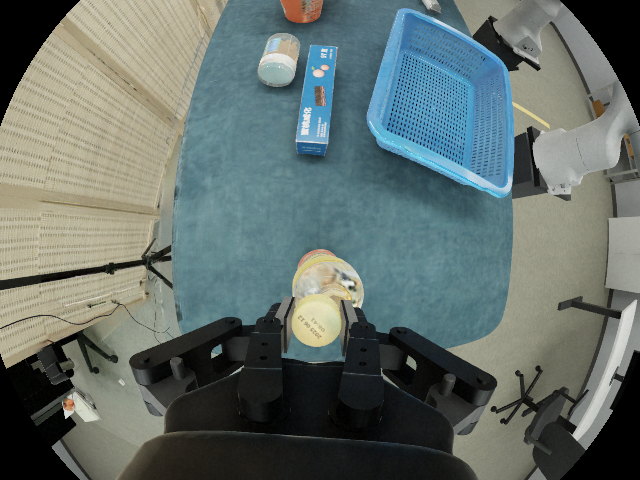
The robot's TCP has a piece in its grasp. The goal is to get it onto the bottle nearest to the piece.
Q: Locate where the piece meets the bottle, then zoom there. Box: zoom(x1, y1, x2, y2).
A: zoom(220, 260, 360, 400)
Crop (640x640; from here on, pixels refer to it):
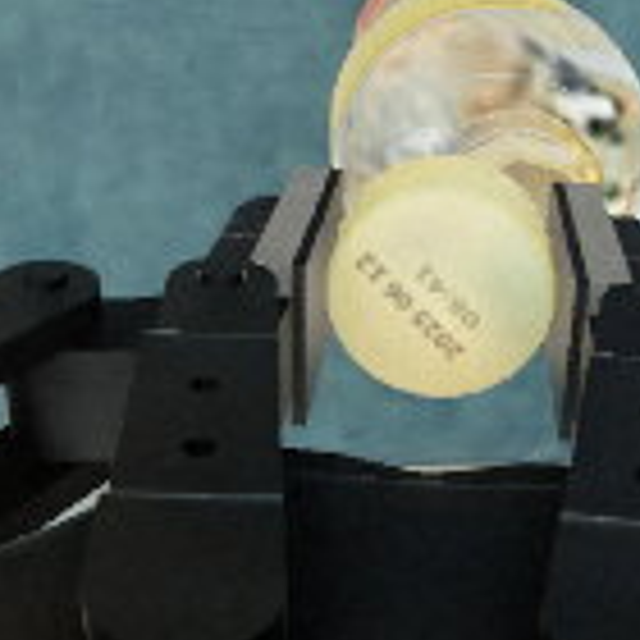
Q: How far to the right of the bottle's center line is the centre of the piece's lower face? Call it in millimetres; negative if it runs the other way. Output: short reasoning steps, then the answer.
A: Leading end at x=443, y=257, bottle at x=523, y=227
Gap along the axis ≈ 15.9 mm
Pushed straight on, it lands at x=439, y=224
Its miss has a component of 81.2 px to the left
Scale that way ≈ 6.33 px/mm
Offset = 81.2 / 6.33 = 12.8 mm
=> -12.8
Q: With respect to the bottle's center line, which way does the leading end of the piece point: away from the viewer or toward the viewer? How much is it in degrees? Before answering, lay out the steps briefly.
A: Leading end at x=443, y=257
10 mm back along its center line: x=441, y=281
If it were straight, that would be at x=446, y=281
The difference has a component of 1.5 px toward the viewer
At about 6.84 px/mm, that's 1.5 / 6.84 = 0.2 mm
Its rear end leans asin(0.2 / 10) = 1° that way, so its leading end points away from the viewer
=> Away, 1 degree
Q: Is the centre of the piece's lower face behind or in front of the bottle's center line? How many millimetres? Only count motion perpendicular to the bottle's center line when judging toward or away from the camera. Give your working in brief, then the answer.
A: Leading end at x=443, y=257, bottle at x=523, y=227
Gap along the axis ≈ 15.9 mm
Pushed straight on, it lands at x=439, y=224
Its miss has a component of 22.5 px toward the viewer
Scale that way ≈ 5.93 px/mm
Offset = 22.5 / 5.93 = 3.8 mm
=> In front, 3.8 mm
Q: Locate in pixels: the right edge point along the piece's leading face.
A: x=547, y=233
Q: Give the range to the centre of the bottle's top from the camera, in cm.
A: 17.2 cm
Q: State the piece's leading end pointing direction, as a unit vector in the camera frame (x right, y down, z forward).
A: [0.01, 0.00, 1.00]
